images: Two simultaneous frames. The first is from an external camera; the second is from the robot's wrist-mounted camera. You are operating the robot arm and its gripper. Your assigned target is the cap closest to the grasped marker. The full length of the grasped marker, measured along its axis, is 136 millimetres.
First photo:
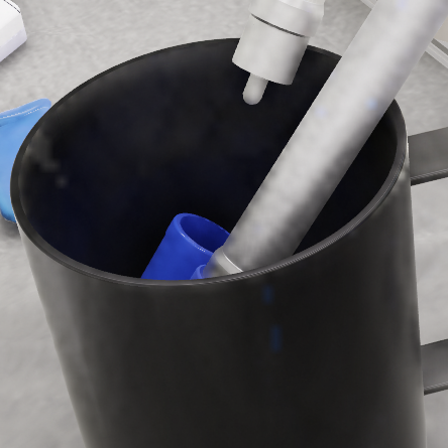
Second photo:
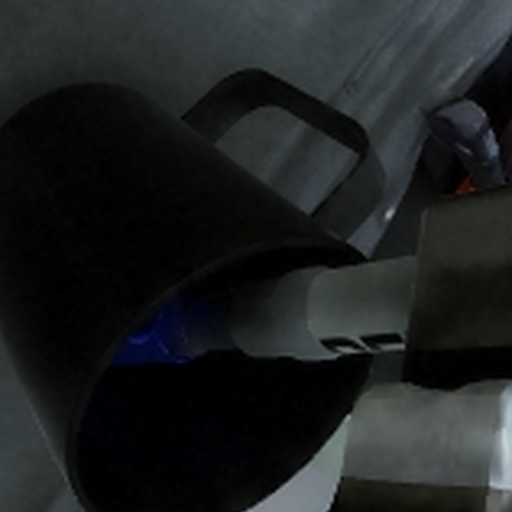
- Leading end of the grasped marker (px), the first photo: [248, 103]
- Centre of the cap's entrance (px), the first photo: [209, 236]
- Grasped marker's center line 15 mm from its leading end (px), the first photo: [274, 39]
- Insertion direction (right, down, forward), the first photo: [-0.48, 0.78, 0.40]
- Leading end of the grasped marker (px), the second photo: [229, 321]
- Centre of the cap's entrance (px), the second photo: [135, 303]
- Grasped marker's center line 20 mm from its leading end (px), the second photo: [307, 314]
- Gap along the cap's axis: 31 mm
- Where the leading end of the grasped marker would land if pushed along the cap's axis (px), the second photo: [119, 327]
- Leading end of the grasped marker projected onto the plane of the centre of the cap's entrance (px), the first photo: [179, 219]
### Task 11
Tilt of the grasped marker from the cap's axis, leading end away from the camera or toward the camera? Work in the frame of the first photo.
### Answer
Toward
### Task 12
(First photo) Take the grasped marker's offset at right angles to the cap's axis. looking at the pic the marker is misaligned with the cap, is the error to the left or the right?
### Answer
to the left
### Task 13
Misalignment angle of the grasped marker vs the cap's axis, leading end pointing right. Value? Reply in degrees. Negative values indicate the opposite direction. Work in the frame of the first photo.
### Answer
+9
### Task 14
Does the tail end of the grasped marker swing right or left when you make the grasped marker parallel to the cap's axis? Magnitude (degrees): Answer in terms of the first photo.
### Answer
Right, 9 deg
